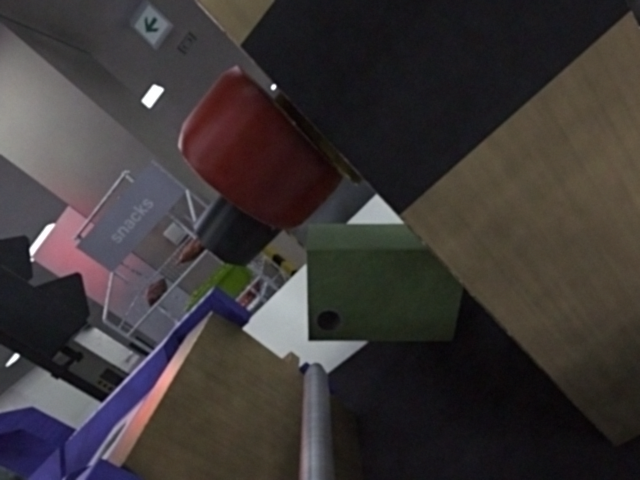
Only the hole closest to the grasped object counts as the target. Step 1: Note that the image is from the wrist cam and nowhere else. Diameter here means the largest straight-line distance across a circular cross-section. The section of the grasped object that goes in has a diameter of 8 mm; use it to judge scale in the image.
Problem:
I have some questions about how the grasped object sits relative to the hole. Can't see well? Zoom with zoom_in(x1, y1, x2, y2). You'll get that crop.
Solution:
zoom_in(190, 280, 360, 450)
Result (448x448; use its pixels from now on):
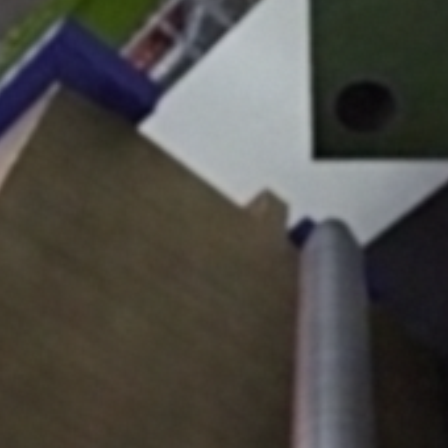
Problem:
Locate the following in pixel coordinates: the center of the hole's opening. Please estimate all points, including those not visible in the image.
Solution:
(365, 106)
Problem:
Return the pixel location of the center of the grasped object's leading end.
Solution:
(332, 232)
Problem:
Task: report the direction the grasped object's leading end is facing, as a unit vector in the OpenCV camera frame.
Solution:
[-0.02, -0.21, 0.98]
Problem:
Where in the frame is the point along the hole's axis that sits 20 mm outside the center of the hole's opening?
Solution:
(370, 200)
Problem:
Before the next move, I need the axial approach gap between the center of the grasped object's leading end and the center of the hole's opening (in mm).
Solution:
20.2
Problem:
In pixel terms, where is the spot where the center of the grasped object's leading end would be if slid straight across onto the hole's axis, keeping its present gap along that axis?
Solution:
(370, 202)
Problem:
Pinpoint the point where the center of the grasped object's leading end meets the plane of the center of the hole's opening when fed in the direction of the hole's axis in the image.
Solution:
(332, 133)
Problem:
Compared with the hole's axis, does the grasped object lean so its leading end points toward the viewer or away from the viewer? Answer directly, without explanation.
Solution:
away
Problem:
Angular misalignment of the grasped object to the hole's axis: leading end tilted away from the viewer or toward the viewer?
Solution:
away
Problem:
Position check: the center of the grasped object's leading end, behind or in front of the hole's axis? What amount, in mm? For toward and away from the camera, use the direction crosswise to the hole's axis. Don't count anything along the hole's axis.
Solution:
5.0 mm behind
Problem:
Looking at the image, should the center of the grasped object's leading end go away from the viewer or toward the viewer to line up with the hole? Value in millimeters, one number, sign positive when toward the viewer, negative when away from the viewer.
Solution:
5.0
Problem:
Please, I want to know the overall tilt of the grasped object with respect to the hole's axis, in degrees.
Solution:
9
